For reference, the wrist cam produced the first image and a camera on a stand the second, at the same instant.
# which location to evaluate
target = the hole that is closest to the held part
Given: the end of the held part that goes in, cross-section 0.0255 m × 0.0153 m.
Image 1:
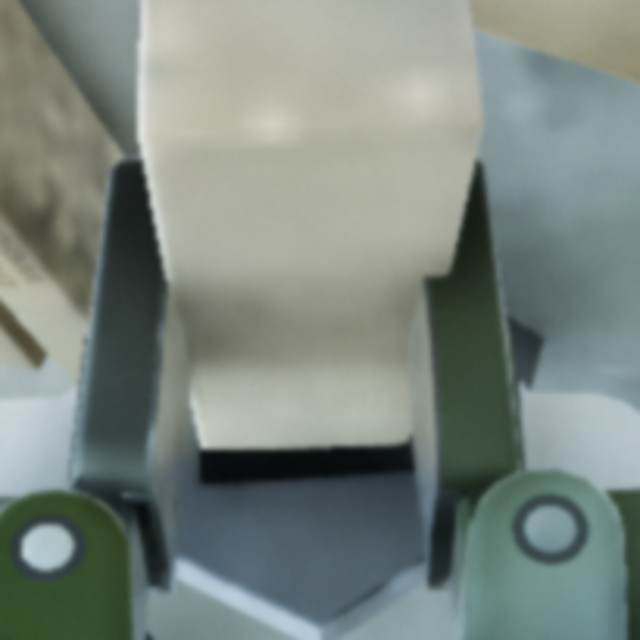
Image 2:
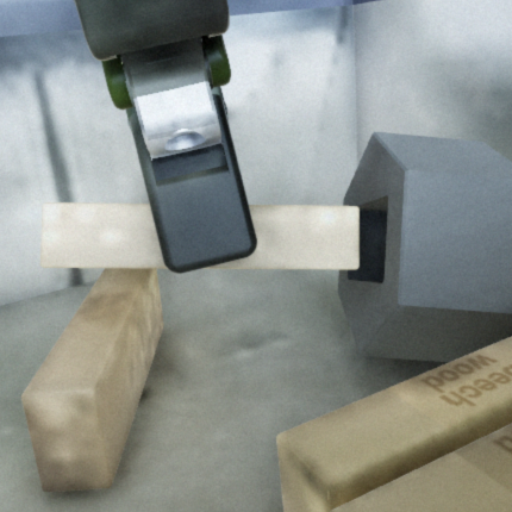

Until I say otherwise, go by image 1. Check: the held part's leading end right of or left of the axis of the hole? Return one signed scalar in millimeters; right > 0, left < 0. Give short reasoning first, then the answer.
Leading end at [302, 390], hole at [305, 398]
Gap along the axis ≈ 5.3 mm
Pushed straight in, it lands at [303, 401]
Its miss has a component of 2.3 px left
Scale that way ≈ 8.04 px/mm
Offset = 2.3 / 8.04 = 0.3 mm
=> -0.3

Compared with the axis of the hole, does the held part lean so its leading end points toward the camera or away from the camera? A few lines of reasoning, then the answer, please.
If it were straight, the held part would be seen about 16° from end-on
It's seen about 19° from end-on
Its back end leans 19 - 16 = 3° away from the camera, so its leading end points toward the camera
=> toward

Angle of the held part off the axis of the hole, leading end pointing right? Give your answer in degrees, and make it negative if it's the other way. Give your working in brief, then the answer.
Leading end at [302, 390]
50 mm back along its center line: [292, 203]
If it were straight, that would be at [289, 236]
The difference has a component of 4.9 px right
At about 11.35 px/mm, that's 4.9 / 11.35 = 0.4 mm
Its back end leans asin(0.4 / 50) = 0° that way
=> 0

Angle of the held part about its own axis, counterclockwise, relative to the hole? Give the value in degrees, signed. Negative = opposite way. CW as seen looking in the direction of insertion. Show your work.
Across its leading end, its midline runs from [199, 392] to [406, 386]
Matched to the hole, that would run from [199, 396] to [406, 383]
So it's rolled about 2° clockwise
=> -2

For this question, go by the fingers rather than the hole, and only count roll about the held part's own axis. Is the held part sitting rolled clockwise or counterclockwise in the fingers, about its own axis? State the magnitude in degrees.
counterclockwise, 1°
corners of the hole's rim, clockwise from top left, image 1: [180, 327], [421, 311], [435, 469], [185, 485]
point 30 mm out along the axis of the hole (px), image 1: [299, 322]
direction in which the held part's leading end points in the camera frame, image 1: [0.06, 0.53, 0.85]
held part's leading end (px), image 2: [346, 238]
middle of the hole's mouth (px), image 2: [365, 241]
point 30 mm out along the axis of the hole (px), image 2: [250, 232]
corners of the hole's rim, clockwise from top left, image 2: [351, 208], [388, 194], [383, 283], [347, 280]
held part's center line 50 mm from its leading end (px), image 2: [151, 235]
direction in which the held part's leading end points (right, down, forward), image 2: [1.00, 0.02, 0.04]
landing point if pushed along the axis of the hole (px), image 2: [366, 240]

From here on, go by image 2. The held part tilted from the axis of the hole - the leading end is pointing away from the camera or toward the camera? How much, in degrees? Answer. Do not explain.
0°
